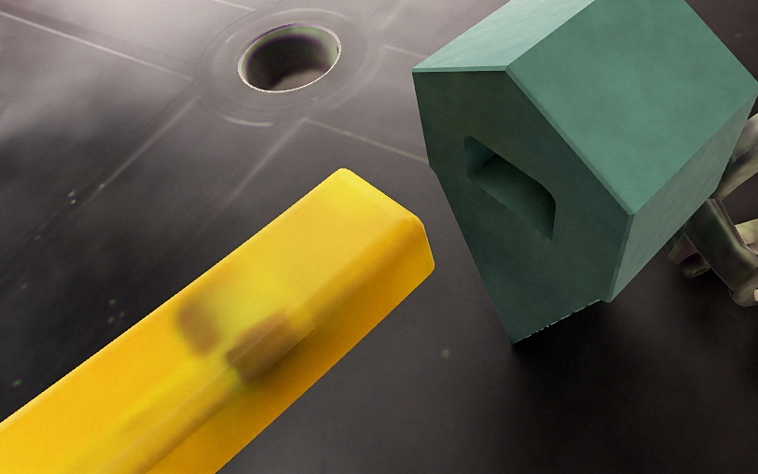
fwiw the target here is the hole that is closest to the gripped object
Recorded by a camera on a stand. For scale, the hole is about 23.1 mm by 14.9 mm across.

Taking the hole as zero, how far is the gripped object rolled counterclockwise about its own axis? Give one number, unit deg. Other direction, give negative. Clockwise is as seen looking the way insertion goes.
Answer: +6
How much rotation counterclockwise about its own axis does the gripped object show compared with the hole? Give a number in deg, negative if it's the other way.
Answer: +6
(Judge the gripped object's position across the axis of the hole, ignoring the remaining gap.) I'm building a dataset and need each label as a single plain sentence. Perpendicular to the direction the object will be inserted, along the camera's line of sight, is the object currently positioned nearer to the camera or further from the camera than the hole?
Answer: It is positioned nearer to the camera.
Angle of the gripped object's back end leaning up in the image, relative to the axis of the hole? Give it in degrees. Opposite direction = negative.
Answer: 0
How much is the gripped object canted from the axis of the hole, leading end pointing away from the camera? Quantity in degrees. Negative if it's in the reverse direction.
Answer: +1
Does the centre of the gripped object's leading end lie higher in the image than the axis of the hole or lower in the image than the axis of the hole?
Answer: Higher
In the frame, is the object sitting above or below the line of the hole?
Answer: Above
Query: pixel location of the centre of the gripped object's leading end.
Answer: (392, 211)
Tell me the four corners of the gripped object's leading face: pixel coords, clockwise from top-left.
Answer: (347, 158), (424, 217), (439, 266), (366, 206)
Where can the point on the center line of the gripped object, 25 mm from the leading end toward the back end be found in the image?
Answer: (266, 310)
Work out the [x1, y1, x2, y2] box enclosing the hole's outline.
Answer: [462, 129, 556, 241]
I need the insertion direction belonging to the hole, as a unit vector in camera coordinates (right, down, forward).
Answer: [0.73, -0.58, 0.36]
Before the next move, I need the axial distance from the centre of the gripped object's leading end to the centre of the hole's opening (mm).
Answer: 23
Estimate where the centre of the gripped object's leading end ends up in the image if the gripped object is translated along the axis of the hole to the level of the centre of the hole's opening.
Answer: (486, 136)
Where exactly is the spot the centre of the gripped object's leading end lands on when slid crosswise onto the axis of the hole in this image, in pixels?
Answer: (419, 260)
